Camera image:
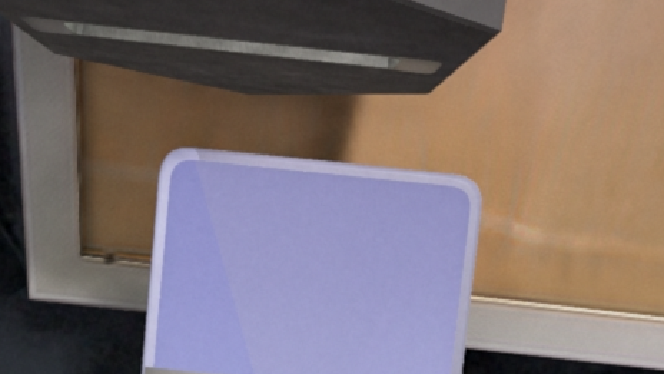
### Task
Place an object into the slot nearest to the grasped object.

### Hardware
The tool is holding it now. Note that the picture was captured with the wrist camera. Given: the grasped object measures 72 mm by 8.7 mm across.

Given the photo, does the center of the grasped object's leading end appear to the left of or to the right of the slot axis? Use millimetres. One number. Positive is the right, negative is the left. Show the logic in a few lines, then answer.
Leading end at (322, 162), slot at (233, 46)
Gap along the axis ≈ 22.9 mm
Pushed straight in, it lands at (334, 57)
Its miss has a component of 101.3 px to the right
Scale that way ≈ 4.54 px/mm
Offset = 101.3 / 4.54 = 22.3 mm
Answer: +22.3
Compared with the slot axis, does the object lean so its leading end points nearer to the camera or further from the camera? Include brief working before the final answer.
If it were straight, the object would be seen about 85° from end-on
It's seen about 81° from end-on
Its tail end leans 85 - 81 = 4° nearer to the camera, so its leading end points further from the camera
Answer: further
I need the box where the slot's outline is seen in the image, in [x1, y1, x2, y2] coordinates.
[61, 21, 401, 68]
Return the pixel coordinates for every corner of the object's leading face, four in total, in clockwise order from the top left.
(170, 144), (477, 175), (467, 180), (176, 150)
